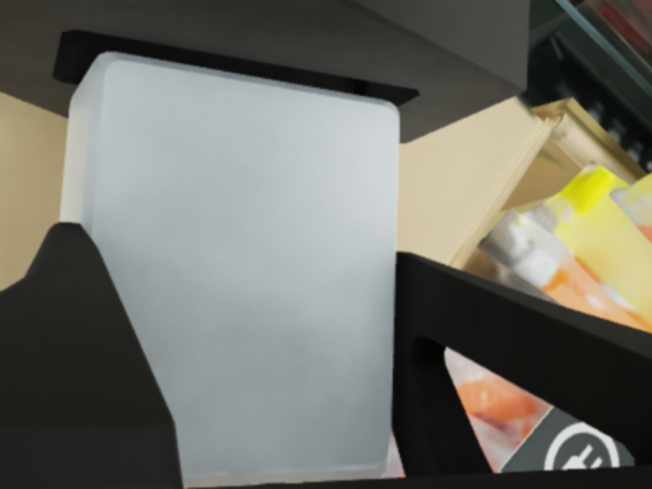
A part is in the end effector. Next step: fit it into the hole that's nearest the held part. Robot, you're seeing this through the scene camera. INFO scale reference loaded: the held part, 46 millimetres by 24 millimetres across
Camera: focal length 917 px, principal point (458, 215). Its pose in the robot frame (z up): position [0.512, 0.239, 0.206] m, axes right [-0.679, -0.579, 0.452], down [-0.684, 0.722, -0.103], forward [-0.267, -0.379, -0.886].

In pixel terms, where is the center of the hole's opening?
(236, 85)
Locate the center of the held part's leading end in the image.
(239, 92)
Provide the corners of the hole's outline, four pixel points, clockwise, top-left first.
(62, 26), (426, 91), (358, 127), (51, 80)
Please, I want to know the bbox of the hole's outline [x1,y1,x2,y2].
[51, 26, 426, 127]
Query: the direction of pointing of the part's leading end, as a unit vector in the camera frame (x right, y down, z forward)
[0.01, -0.99, 0.17]
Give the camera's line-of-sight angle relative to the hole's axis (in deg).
75°
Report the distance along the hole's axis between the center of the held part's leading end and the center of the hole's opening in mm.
1 mm
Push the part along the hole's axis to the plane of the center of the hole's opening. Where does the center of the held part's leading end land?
(239, 85)
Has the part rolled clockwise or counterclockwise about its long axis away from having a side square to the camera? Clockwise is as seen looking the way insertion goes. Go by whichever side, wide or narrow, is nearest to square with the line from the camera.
Clockwise
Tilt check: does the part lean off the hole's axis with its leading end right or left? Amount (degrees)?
Left, 1°
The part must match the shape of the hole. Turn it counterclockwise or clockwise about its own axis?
Counterclockwise
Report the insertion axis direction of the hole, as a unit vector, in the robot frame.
[0.61, -0.79, 0.00]
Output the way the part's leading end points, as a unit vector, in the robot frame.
[0.62, -0.78, -0.04]
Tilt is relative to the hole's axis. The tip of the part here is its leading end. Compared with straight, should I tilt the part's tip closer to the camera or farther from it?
Closer to the camera.
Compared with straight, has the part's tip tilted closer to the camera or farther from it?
Farther from the camera.
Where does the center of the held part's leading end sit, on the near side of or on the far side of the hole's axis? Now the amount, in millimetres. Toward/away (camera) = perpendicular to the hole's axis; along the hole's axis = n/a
0 mm
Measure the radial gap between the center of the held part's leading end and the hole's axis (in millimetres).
1 mm
